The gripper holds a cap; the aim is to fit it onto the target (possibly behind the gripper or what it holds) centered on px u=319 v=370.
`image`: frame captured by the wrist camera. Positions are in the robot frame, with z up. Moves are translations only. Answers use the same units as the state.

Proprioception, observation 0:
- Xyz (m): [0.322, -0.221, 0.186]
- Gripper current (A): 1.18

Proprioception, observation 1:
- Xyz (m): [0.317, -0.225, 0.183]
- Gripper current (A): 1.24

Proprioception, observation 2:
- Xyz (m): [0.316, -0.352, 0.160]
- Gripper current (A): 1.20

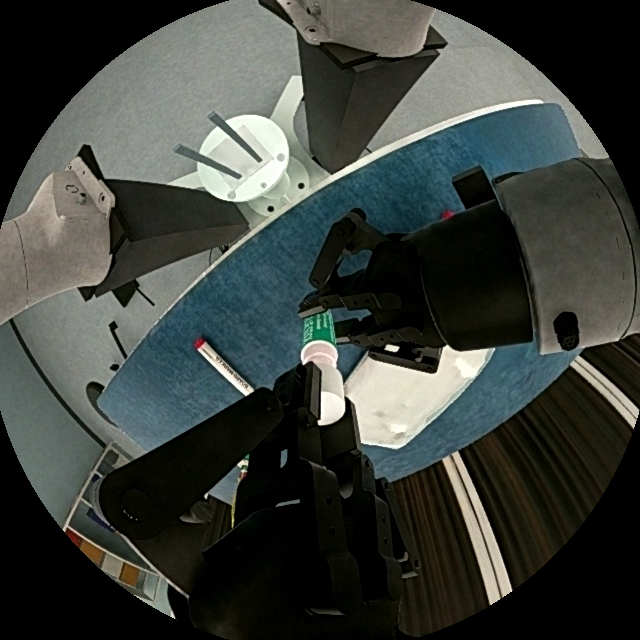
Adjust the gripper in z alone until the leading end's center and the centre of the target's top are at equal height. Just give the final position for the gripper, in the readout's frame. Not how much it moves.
[0.316, -0.352, 0.147]
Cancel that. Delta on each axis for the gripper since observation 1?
[-0.001, -0.127, -0.023]
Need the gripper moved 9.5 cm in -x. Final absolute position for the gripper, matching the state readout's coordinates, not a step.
[0.221, -0.352, 0.160]
